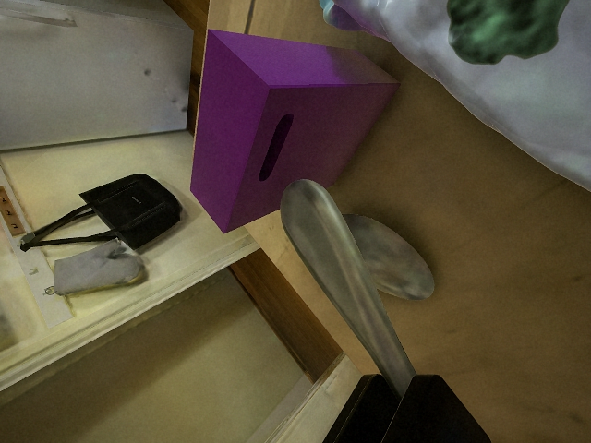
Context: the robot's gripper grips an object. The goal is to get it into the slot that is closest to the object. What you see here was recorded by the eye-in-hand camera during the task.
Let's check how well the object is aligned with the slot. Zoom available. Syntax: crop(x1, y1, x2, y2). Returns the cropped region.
crop(210, 30, 550, 370)
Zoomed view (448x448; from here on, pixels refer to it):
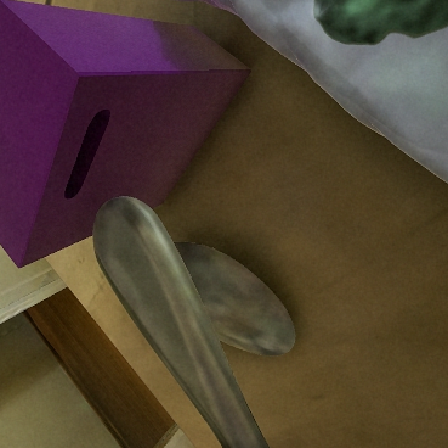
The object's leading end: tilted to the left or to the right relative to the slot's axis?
Right
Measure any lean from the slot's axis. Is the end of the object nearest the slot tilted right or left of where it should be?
right
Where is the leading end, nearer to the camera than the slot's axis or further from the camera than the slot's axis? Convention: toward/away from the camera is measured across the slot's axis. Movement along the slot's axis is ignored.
Further
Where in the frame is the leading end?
(103, 206)
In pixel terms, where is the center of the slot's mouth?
(85, 159)
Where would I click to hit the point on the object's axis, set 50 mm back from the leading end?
(208, 385)
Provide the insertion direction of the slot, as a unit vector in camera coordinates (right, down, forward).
[-0.64, -0.72, 0.28]
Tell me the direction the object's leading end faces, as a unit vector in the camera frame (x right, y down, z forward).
[-0.48, -0.84, 0.24]
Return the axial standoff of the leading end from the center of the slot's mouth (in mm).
8.5 mm
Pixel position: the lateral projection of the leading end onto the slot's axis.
(107, 182)
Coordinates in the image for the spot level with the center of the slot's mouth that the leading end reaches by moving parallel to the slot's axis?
(83, 184)
